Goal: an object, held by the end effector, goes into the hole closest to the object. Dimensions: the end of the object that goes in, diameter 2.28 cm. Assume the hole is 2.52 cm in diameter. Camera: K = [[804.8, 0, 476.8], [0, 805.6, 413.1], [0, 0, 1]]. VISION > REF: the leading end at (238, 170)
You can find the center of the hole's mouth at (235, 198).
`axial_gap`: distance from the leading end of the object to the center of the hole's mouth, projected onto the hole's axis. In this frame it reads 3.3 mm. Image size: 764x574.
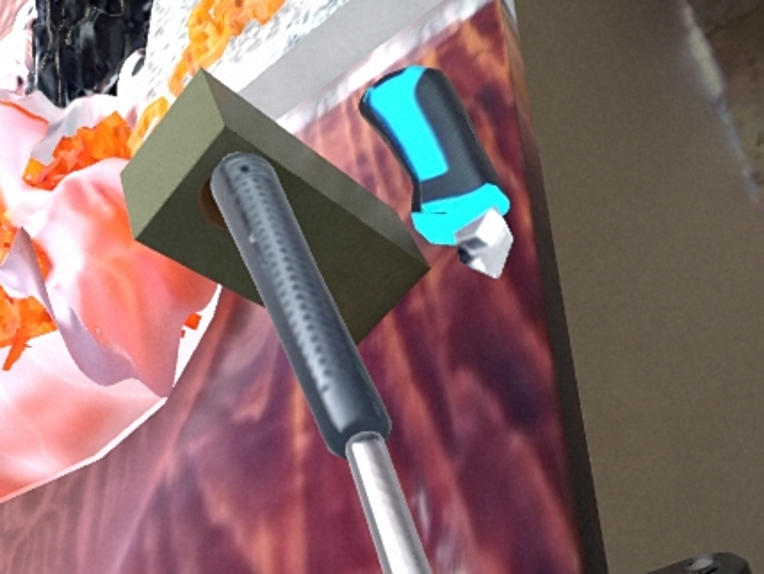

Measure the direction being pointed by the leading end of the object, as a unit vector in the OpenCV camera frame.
[-0.38, -0.67, 0.64]
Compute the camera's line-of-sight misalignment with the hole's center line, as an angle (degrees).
31°
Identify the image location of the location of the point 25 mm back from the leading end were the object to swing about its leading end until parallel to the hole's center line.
(253, 206)
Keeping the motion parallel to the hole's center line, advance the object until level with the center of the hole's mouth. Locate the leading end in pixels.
(236, 165)
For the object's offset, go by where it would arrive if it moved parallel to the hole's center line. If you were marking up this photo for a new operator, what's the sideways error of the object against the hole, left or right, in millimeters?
Right, 5 mm
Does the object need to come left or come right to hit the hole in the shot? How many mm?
Left, 5 mm
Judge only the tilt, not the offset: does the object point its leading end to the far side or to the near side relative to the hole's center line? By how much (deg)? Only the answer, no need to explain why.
Far side, 1°
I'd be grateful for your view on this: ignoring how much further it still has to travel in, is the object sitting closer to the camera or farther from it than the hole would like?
closer
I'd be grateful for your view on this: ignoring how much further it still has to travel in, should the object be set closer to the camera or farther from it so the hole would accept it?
farther
